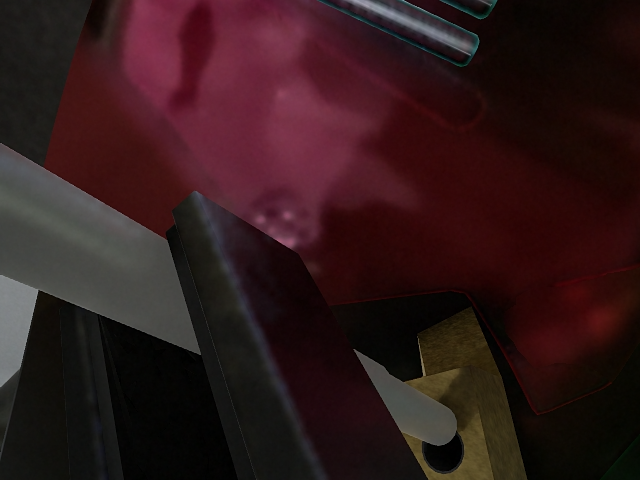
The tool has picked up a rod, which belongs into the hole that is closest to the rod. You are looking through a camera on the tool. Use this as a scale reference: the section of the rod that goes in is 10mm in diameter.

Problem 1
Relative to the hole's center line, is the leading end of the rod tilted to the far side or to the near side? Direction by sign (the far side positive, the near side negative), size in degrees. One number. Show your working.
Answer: Leading end at (439, 425)
50 mm back along its center line: (332, 372)
If it were straight, that would be at (313, 397)
The difference has a component of 13.0 px to the near side
At about 4.14 px/mm, that's 13.0 / 4.14 = 3.1 mm
Its rear end leans asin(3.1 / 50) = 4° that way, so its leading end points to the far side
Final answer: 4
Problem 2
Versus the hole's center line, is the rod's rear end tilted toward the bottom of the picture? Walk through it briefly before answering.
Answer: Leading end at (439, 425)
50 mm back along its center line: (332, 372)
If it were straight, that would be at (313, 397)
The difference has a component of 27.2 px toward the top of the picture
At about 5.61 px/mm, that's 27.2 / 5.61 = 4.8 mm
Its rear end leans asin(4.8 / 50) = 6° that way, so its leading end points toward the bottom of the picture
Final answer: no
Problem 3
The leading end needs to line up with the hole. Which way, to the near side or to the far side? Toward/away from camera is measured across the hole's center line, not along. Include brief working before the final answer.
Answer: Leading end at (439, 425), hole at (442, 448)
Gap along the axis ≈ 1.2 mm
Pushed straight in, it lands at (441, 425)
Its miss has a component of 2.7 px to the far side
Scale that way ≈ 3.67 px/mm
Offset = 2.7 / 3.67 = 0.7 mm
Final answer: near side
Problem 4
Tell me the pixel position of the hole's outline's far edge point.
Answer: (423, 444)
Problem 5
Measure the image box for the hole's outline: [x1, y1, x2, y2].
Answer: [423, 426, 462, 471]
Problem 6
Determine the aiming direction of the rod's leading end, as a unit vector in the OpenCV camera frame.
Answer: [0.56, 0.45, 0.69]
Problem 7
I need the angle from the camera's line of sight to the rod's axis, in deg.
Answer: 25
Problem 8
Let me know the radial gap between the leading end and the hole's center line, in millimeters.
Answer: 5.3
